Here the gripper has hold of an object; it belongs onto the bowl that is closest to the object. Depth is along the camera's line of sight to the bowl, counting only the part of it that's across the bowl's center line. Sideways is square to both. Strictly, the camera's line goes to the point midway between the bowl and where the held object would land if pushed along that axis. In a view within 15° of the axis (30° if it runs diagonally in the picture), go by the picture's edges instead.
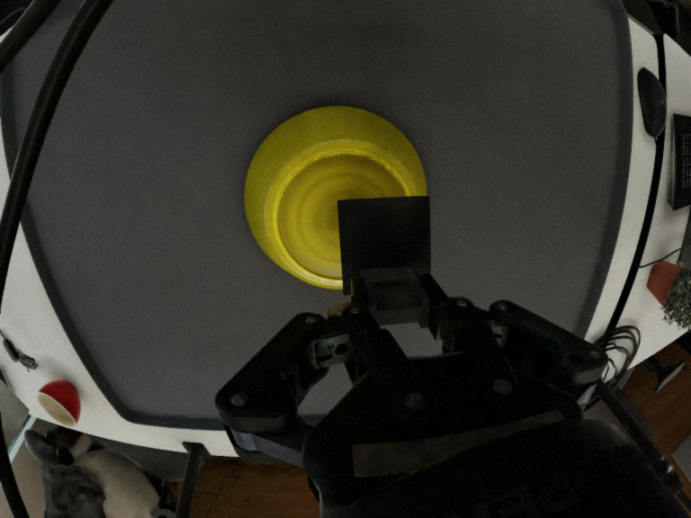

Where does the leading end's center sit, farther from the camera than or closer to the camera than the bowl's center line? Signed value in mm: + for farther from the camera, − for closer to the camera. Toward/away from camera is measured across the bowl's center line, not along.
13.1

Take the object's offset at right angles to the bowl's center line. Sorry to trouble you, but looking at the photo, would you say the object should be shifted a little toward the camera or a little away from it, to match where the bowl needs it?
toward

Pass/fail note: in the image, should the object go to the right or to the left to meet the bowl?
To the left

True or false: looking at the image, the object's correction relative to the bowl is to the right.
False

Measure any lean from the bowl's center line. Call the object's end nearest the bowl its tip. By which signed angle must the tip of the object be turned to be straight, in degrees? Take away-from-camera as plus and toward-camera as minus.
-8.0°
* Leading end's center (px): (385, 244)
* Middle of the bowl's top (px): (344, 220)
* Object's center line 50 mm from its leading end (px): (401, 271)
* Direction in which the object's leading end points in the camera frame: [-0.03, -0.31, 0.95]
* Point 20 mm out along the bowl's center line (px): (347, 229)
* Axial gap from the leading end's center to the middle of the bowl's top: 40.0 mm
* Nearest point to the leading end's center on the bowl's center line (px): (350, 239)
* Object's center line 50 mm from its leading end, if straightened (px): (407, 282)
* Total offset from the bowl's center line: 22.8 mm
